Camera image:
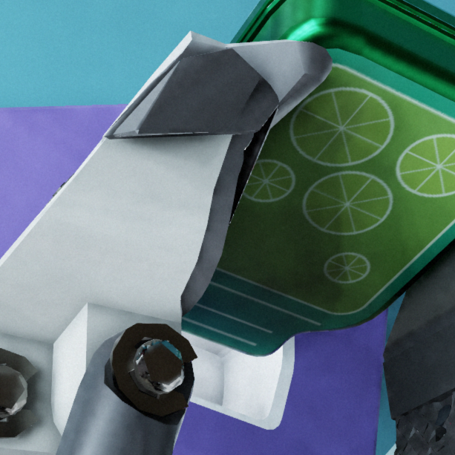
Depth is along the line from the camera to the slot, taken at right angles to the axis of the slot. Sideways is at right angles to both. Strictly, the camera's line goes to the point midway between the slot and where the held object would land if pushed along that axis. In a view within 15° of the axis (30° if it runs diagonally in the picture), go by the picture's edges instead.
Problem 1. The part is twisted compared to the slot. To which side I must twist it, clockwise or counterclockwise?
Clockwise
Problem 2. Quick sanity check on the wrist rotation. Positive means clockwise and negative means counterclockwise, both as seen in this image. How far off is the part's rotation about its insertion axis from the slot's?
-2°
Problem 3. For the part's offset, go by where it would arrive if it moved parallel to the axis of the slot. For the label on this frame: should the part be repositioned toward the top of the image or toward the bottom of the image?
Top
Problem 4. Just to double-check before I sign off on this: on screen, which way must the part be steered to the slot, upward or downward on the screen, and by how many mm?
Upward, 1 mm
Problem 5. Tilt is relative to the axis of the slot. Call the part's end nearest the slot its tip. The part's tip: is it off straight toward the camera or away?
Toward, by 10°.
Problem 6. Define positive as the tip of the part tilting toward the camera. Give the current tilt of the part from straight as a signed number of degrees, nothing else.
10
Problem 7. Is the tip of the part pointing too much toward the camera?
Yes
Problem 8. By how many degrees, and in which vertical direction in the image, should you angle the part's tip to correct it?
7° up
